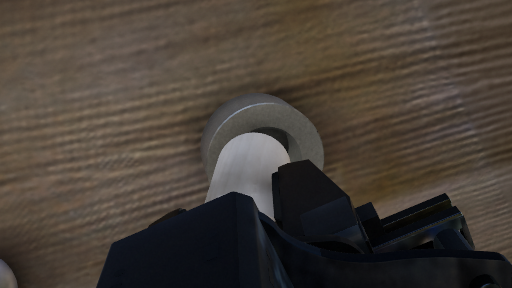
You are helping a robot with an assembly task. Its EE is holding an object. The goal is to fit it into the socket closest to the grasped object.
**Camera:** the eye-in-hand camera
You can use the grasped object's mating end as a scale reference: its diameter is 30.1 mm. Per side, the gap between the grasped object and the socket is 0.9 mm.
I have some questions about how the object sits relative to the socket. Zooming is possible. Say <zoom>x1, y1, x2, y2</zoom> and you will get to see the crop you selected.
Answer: <zoom>170, 90, 340, 260</zoom>
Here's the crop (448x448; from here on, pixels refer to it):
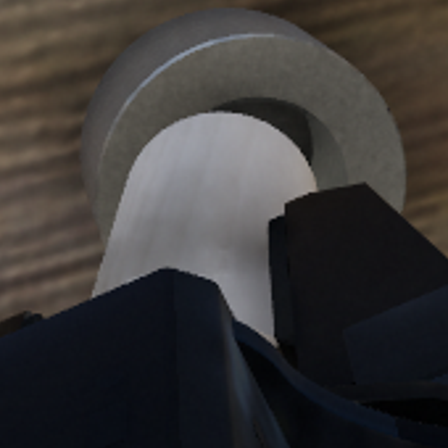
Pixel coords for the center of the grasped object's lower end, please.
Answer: (221, 207)
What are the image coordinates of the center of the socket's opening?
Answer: (254, 191)
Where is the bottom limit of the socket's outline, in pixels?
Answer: (254, 283)
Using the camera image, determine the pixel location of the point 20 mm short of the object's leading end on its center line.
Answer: (218, 246)
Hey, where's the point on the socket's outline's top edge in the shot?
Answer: (254, 96)
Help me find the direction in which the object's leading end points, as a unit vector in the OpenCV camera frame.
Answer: [0.01, -0.23, 0.97]
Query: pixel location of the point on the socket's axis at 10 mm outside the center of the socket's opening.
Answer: (266, 207)
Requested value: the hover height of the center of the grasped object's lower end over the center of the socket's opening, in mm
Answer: 17.0
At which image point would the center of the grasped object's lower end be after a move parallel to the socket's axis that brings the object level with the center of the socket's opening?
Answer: (203, 179)
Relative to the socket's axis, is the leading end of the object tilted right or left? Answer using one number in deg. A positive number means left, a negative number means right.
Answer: -11
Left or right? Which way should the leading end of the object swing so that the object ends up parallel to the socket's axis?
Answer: Left
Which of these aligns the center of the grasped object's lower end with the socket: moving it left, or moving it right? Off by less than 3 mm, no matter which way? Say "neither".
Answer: Right
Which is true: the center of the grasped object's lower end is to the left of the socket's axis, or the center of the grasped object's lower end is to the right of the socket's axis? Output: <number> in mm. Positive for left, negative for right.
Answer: 8.6
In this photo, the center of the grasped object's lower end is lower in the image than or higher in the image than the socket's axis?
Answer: Higher
